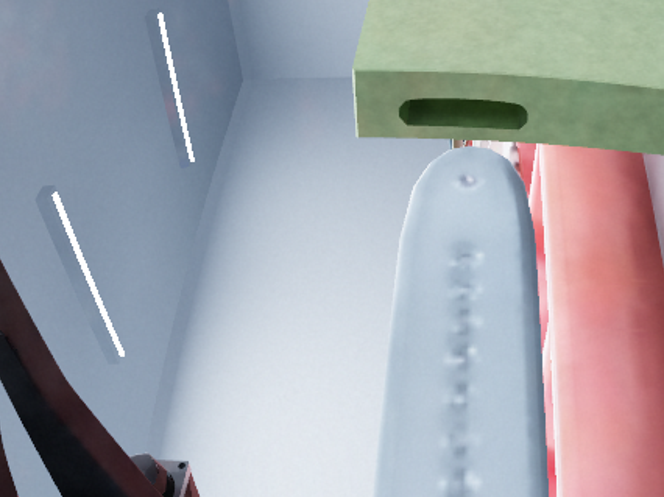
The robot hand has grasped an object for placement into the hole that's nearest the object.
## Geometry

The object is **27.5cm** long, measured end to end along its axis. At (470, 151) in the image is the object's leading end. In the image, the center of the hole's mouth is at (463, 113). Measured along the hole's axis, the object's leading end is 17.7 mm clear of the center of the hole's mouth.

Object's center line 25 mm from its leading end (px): (466, 240)
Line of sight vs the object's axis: 33°
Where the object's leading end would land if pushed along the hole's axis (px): (471, 97)
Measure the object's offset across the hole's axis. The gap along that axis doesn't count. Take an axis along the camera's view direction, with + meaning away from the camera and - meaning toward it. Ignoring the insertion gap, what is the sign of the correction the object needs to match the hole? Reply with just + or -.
+
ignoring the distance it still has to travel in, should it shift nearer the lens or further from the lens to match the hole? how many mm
further from the lens, 4 mm
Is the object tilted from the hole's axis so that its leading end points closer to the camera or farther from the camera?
Farther
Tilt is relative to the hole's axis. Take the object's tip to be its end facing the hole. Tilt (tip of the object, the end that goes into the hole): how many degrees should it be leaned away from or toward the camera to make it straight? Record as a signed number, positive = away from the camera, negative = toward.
-4°
